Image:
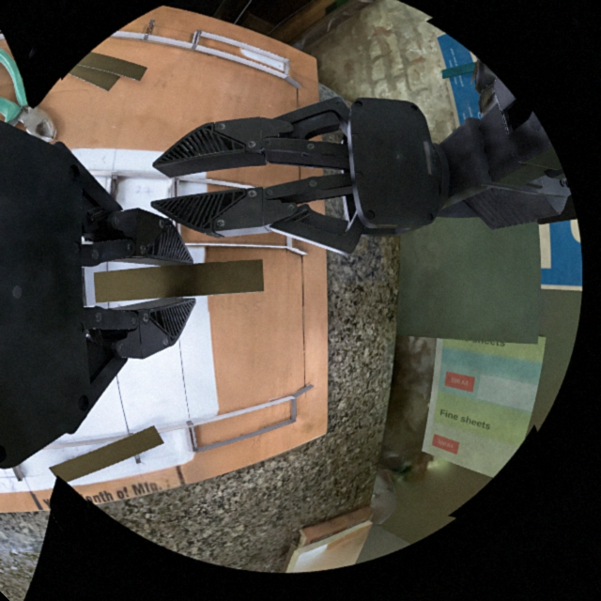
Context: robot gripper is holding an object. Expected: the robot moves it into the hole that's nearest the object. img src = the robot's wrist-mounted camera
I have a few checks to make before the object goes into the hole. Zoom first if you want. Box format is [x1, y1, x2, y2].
[40, 220, 190, 370]
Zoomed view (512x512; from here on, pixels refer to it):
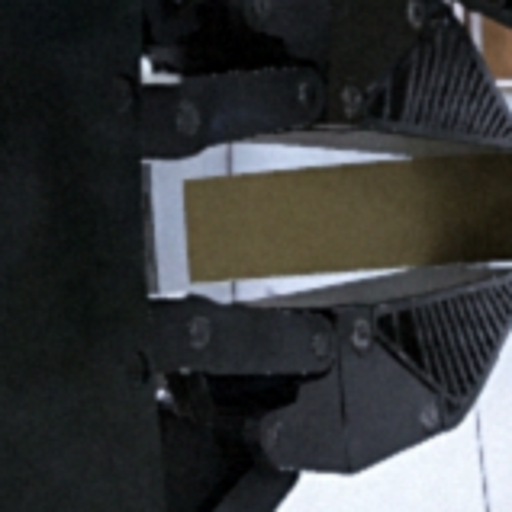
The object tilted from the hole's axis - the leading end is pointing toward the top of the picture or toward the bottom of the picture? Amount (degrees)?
0°
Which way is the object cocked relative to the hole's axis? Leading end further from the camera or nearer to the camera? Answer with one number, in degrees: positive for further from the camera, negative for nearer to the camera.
1
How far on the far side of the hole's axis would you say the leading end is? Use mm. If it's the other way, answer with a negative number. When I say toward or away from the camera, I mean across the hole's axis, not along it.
-6.0
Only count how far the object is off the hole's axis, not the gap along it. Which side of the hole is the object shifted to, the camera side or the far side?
The camera side, 6.0 mm.
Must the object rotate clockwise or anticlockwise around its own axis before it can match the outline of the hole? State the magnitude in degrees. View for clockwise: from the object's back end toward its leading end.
0°
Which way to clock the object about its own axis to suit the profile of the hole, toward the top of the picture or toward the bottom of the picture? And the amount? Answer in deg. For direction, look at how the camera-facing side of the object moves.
0°
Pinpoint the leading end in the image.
(185, 232)
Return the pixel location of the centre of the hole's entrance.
(149, 245)
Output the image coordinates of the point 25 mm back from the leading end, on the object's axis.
(280, 224)
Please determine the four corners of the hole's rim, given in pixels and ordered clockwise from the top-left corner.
(144, 192), (147, 192), (155, 297), (152, 298)
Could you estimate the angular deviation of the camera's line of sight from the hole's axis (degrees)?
61
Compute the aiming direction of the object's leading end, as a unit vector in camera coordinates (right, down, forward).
[-0.98, 0.07, -0.21]
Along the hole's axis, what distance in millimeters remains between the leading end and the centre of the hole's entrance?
13.7 mm
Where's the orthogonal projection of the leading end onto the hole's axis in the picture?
(197, 240)
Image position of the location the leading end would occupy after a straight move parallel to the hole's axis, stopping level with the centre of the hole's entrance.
(137, 237)
